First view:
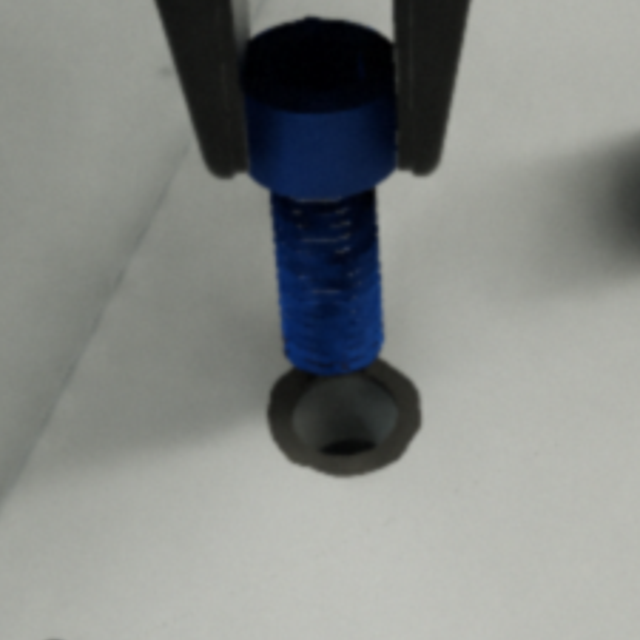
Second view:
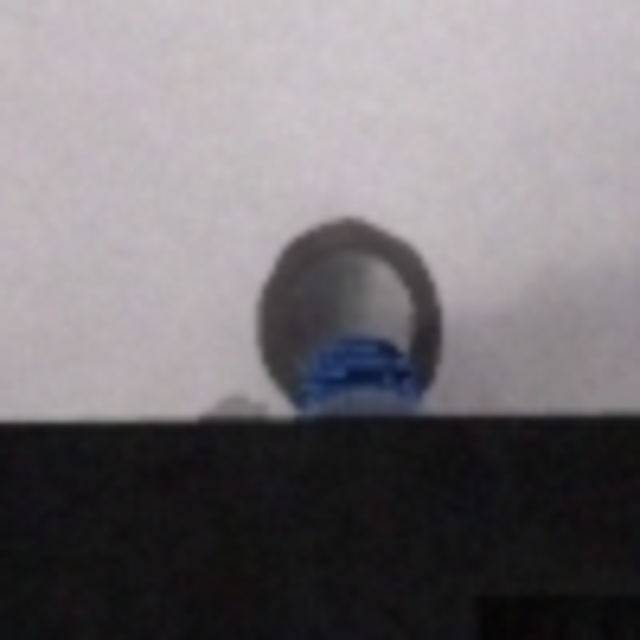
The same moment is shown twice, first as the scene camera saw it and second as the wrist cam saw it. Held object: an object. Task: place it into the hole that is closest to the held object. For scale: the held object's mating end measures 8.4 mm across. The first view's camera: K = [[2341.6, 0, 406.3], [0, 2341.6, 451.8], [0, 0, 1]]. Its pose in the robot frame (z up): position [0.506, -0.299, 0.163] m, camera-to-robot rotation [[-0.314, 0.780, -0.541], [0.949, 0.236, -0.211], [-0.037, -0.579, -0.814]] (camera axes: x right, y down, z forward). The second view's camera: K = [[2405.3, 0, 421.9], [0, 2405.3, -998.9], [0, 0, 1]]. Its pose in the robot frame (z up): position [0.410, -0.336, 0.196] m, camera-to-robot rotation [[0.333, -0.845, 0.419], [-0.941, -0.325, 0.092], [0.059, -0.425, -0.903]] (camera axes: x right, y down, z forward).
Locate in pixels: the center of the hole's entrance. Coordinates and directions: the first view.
(344, 412)
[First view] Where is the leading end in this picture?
(333, 347)
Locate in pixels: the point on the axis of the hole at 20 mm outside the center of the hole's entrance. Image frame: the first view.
(328, 256)
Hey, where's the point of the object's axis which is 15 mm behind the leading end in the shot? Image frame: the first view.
(326, 203)
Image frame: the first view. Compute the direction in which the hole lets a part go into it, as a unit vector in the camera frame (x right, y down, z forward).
[0.04, 0.58, 0.81]
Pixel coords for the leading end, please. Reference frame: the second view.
(360, 401)
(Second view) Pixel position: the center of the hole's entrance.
(350, 323)
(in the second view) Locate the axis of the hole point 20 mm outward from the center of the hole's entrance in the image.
(360, 347)
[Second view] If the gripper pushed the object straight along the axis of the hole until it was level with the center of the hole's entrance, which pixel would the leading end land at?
(358, 396)
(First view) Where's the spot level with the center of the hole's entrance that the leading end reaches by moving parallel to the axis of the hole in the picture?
(336, 371)
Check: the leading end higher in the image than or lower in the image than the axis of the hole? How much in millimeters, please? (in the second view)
4.4 mm lower
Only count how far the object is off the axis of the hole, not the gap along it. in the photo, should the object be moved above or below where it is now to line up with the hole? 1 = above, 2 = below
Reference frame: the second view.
1
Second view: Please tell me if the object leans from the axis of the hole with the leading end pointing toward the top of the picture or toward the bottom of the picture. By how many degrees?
11° up
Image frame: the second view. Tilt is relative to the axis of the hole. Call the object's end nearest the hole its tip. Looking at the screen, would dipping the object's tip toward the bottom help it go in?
Yes
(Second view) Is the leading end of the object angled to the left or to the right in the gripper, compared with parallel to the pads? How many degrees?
Can't tell exactly from this view: somewhere between 18° left and 24° right. A closer look or another angle would help.
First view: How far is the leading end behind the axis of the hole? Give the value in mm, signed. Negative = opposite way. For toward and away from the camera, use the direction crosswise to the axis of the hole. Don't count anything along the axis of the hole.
4.4
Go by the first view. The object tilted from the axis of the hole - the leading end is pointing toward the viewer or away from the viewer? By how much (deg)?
11° toward
